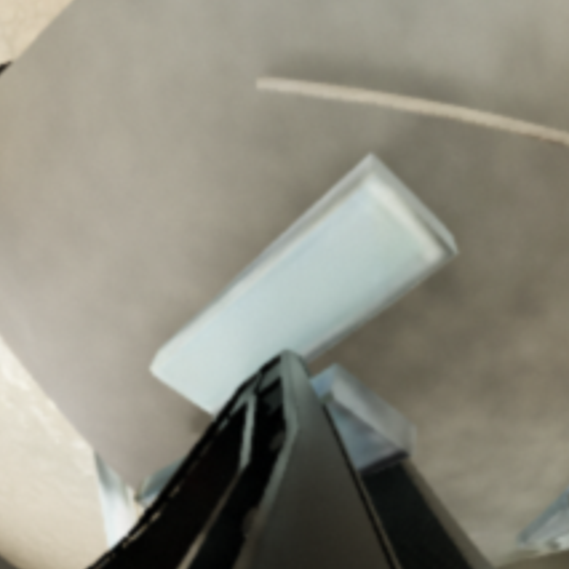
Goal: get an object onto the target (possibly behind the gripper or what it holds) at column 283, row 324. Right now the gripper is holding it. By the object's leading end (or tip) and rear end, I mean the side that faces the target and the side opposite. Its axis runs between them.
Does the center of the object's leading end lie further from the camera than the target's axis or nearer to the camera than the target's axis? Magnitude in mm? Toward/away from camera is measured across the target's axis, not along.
Further, 27.3 mm
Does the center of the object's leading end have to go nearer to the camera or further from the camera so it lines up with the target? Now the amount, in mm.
Nearer, 27.3 mm
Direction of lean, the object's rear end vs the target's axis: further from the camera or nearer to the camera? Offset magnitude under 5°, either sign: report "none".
none
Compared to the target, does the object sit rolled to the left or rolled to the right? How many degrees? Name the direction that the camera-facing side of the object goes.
Left, 1°
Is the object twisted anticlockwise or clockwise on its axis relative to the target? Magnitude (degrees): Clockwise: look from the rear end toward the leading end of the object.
Anticlockwise, 1°
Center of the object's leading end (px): (254, 461)
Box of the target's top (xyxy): [147, 166, 461, 423]
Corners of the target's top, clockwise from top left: (147, 370), (373, 166), (461, 257), (224, 423)
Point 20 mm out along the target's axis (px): (264, 415)
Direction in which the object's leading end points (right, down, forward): [0.23, -0.54, 0.81]
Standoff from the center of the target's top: 9.8 mm
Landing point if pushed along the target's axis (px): (262, 423)
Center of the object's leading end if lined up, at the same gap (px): (275, 364)
